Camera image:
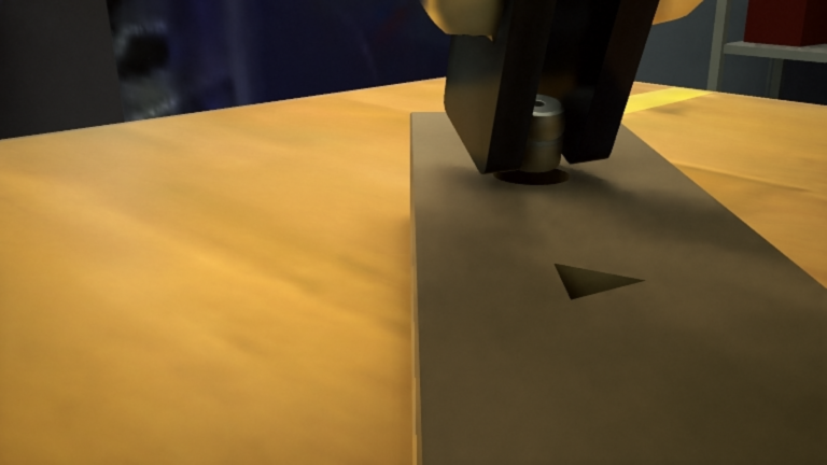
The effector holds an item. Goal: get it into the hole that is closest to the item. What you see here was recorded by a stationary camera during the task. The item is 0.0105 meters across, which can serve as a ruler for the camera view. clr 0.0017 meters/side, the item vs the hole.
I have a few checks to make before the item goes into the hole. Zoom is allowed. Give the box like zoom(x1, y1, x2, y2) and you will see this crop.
zoom(480, 90, 620, 230)
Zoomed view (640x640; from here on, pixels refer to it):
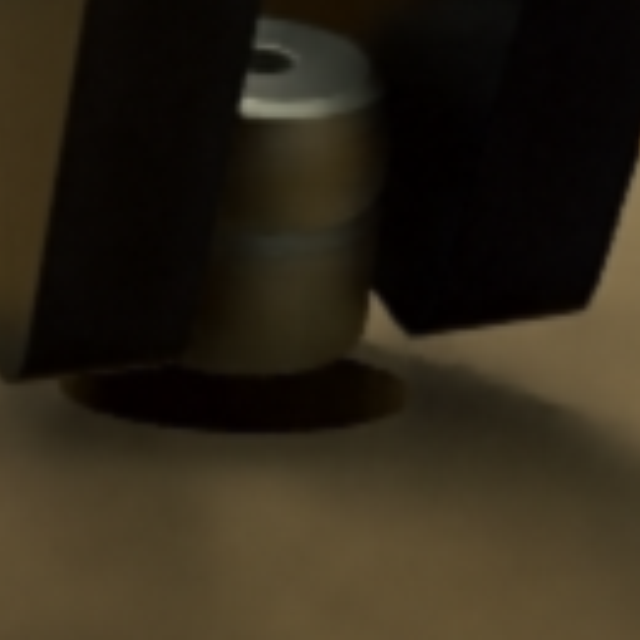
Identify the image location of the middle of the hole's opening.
[233, 386]
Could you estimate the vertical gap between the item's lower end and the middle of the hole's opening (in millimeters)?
2.8
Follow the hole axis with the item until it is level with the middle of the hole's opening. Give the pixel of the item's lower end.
[226, 389]
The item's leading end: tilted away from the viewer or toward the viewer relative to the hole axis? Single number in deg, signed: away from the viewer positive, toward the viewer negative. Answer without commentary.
+12
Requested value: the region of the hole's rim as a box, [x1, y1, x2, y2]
[57, 343, 412, 433]
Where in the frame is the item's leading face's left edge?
[94, 307]
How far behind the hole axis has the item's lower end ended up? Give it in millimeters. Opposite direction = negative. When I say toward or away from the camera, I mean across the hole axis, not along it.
-0.5
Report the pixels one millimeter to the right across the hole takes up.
25.6
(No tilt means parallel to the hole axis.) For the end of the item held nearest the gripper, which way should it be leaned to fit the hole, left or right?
left
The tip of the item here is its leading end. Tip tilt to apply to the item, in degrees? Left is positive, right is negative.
-3°
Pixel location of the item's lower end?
[229, 319]
